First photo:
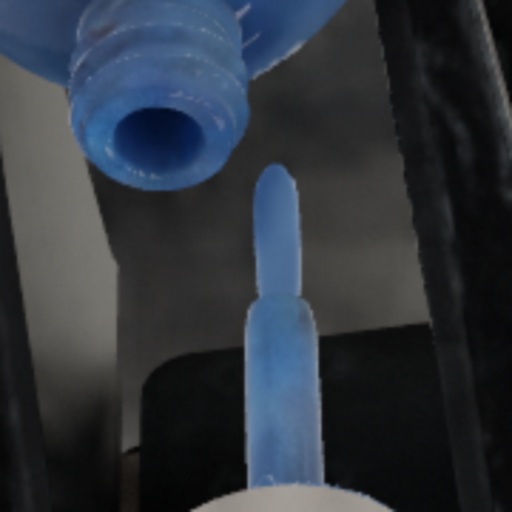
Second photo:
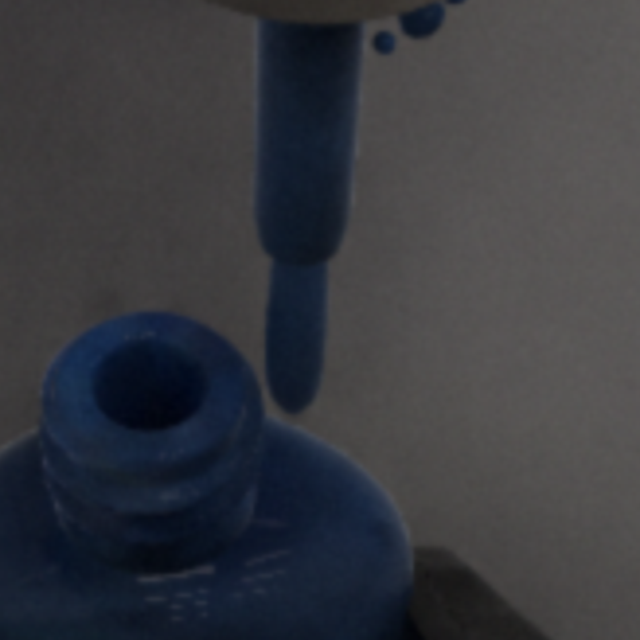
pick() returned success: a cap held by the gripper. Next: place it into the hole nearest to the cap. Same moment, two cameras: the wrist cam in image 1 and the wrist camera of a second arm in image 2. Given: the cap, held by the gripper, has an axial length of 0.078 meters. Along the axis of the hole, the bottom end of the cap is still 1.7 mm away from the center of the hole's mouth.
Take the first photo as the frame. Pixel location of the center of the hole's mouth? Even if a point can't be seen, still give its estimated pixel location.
(158, 140)
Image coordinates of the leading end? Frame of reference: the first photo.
(275, 170)
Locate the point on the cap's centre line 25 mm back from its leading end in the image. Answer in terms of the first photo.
(284, 447)
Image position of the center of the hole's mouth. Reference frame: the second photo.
(149, 383)
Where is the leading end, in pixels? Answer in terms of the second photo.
(292, 405)
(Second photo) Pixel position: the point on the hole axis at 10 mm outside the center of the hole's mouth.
(145, 265)
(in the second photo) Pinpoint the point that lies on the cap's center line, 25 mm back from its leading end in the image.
(309, 59)
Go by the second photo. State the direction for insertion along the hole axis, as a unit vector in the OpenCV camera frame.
[0.01, 0.59, 0.81]
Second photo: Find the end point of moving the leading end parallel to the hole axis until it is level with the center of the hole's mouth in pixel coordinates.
(291, 423)
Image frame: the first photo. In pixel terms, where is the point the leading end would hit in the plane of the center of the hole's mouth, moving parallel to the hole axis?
(274, 153)
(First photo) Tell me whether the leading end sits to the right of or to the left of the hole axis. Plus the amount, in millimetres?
Right, 8.1 mm
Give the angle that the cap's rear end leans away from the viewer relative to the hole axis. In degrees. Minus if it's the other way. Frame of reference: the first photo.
-1
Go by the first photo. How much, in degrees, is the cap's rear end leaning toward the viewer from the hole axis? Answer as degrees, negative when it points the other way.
1
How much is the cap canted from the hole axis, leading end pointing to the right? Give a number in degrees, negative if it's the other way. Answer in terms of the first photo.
1
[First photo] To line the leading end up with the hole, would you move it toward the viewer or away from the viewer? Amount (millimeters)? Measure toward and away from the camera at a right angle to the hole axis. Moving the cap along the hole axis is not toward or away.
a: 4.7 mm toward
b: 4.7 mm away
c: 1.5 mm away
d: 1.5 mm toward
d
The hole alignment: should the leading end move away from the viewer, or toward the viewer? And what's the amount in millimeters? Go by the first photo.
Toward, 1.5 mm
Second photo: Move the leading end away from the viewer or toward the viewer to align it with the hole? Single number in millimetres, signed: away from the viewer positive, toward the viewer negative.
2.6
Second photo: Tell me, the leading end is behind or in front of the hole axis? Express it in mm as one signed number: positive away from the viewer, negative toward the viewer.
-2.6
